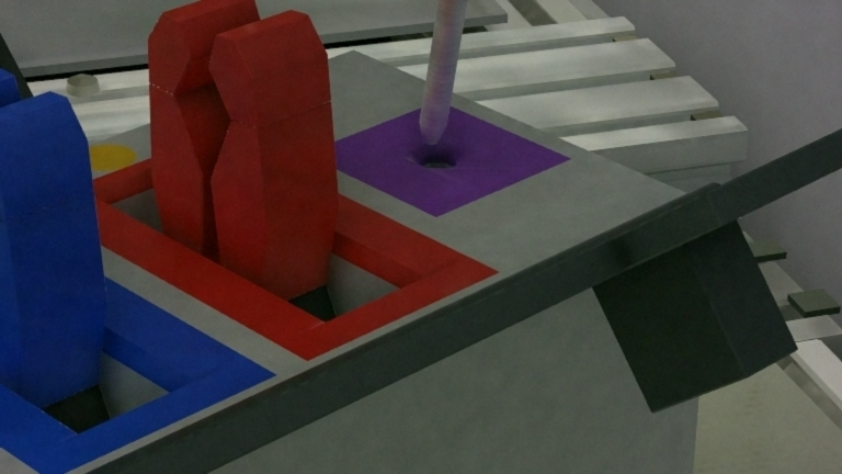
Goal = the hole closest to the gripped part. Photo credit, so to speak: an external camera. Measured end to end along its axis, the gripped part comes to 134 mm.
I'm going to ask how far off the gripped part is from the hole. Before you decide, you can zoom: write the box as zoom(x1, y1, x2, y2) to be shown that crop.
zoom(330, 0, 540, 210)
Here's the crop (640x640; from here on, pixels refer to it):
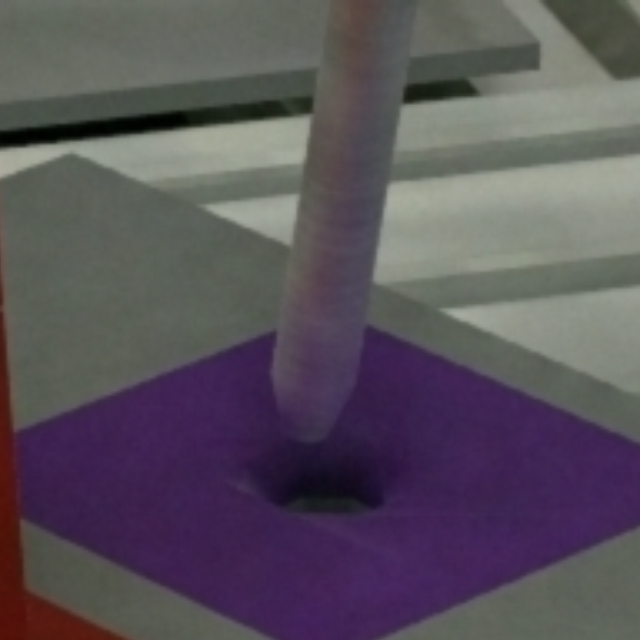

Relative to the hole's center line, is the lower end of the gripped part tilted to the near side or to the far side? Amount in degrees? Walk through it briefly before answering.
If it were straight, the gripped part would be seen about 65° from end-on
It's seen about 56° from end-on
Its tail end leans 65 - 56 = 9° to the near side, so its lower end points to the far side
So: Far side, 9°

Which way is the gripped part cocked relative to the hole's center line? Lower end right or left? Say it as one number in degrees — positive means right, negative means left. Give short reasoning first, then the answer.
Lower end at (304, 433)
20 mm back along its center line: (350, 146)
If it were straight, that would be at (309, 118)
The difference has a component of 41.4 px right
At about 17.35 px/mm, that's 41.4 / 17.35 = 2.4 mm
Its tail end leans asin(2.4 / 20) = 7° that way, so its lower end points left
So: -7
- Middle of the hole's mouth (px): (327, 477)
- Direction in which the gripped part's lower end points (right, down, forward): [-0.13, 0.80, 0.59]
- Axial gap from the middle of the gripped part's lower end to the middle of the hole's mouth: 1.5 mm
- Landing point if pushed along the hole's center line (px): (304, 456)
